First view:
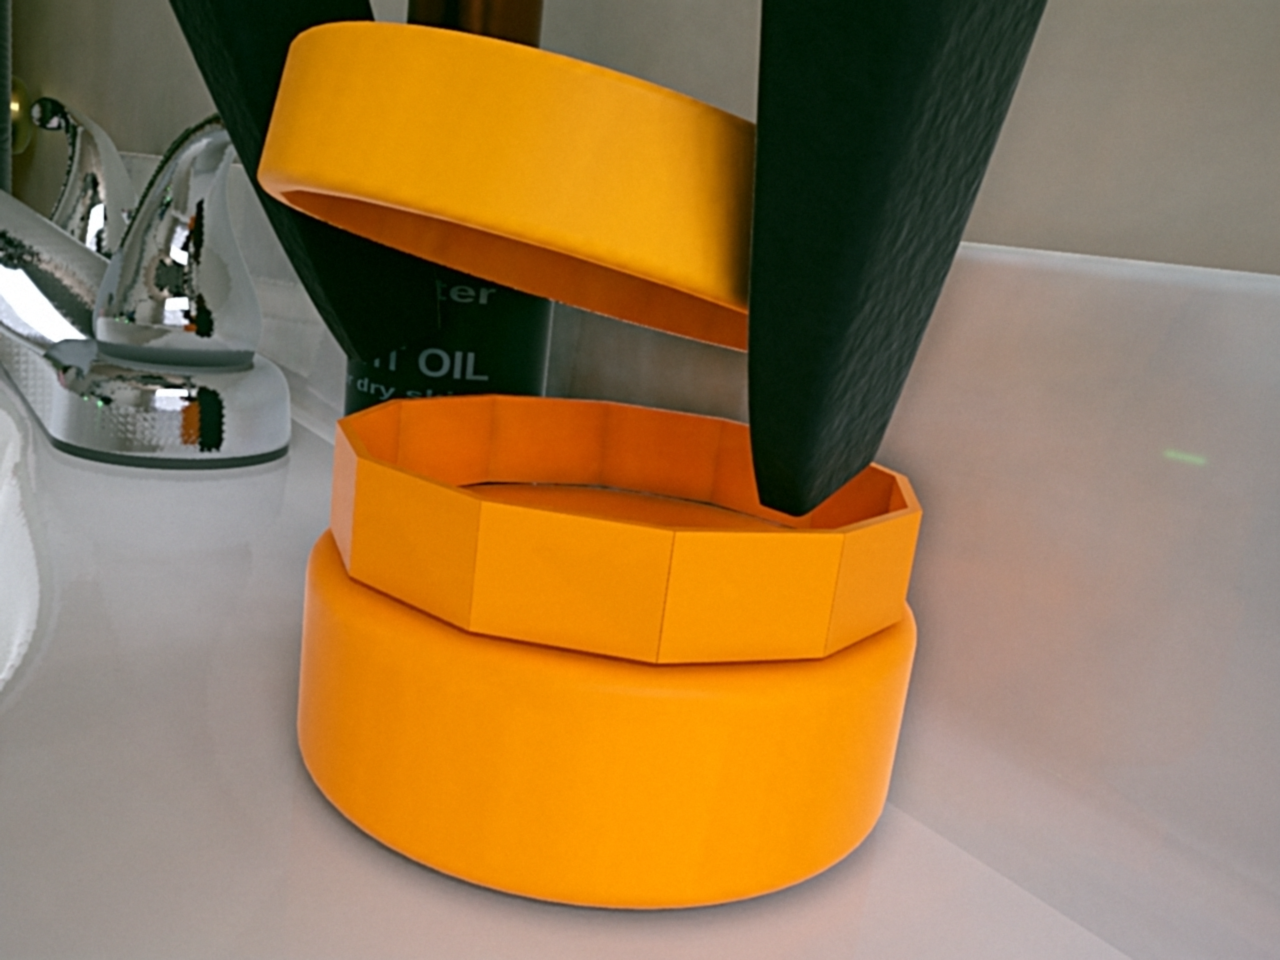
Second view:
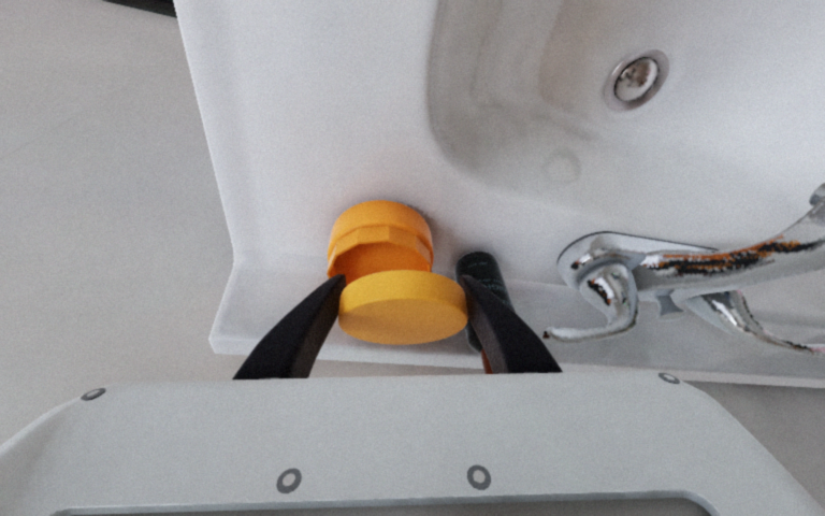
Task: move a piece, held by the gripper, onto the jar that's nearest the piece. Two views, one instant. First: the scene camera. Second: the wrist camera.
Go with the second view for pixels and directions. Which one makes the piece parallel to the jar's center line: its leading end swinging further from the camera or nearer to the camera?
Further
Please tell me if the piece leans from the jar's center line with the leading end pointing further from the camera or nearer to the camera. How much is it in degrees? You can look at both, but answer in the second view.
12 deg nearer
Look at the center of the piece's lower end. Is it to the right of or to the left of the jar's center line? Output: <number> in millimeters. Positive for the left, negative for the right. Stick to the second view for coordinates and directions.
-14
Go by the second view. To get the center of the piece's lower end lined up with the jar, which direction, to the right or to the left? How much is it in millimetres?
14 mm left
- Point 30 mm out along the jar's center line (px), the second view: (379, 318)
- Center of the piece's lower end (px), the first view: (568, 285)
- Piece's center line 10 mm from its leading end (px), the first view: (591, 205)
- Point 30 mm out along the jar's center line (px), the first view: (666, 184)
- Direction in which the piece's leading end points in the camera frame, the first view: [-0.28, 0.96, 0.07]
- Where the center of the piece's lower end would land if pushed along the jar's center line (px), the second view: (402, 278)
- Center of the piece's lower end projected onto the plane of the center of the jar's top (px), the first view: (552, 423)
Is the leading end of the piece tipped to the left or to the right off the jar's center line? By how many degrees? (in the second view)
0 deg
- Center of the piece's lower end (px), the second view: (403, 299)
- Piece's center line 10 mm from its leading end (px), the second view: (403, 315)
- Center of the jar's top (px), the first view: (632, 449)
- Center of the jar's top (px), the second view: (380, 278)
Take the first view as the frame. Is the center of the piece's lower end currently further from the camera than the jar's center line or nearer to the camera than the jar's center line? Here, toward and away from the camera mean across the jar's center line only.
Further
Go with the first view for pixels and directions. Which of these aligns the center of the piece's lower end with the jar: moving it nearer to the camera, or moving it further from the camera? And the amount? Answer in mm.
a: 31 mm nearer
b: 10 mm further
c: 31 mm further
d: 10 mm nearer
d
